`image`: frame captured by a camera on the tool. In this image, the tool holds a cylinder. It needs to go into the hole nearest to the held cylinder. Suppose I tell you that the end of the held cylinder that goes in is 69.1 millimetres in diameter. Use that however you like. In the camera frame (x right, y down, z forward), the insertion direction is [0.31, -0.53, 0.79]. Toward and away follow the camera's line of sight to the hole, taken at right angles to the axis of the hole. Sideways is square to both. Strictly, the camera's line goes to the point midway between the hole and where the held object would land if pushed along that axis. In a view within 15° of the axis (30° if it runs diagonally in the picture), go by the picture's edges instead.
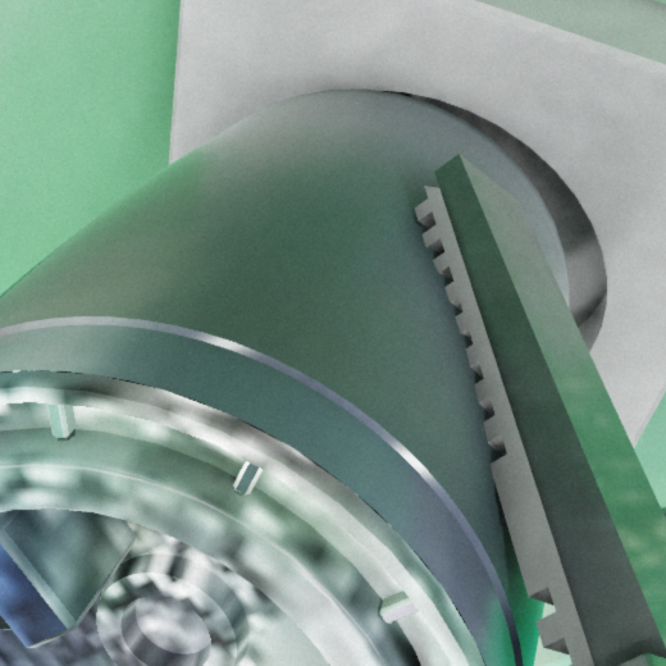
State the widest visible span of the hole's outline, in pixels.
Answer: 399 px
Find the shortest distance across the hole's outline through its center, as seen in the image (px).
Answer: 296 px
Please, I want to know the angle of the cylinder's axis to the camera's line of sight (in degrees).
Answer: 28 deg
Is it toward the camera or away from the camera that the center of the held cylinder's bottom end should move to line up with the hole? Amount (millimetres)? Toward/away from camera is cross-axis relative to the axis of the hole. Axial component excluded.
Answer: Away, 0.3 mm
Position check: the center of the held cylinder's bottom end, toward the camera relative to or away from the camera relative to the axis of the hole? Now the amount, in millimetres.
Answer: Toward, 0.3 mm
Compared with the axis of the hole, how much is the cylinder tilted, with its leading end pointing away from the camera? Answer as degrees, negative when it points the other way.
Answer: 17
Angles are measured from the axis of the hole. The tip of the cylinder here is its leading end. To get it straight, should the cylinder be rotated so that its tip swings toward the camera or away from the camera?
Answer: Toward the camera
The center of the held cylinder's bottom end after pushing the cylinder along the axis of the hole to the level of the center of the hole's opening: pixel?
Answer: (381, 251)
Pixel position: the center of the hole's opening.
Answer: (407, 266)
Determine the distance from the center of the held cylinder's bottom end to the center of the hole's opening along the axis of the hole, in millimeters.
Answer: 9.7 mm
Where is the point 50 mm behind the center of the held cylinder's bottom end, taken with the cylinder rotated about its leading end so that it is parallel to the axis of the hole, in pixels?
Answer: (230, 524)
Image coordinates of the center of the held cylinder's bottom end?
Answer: (362, 285)
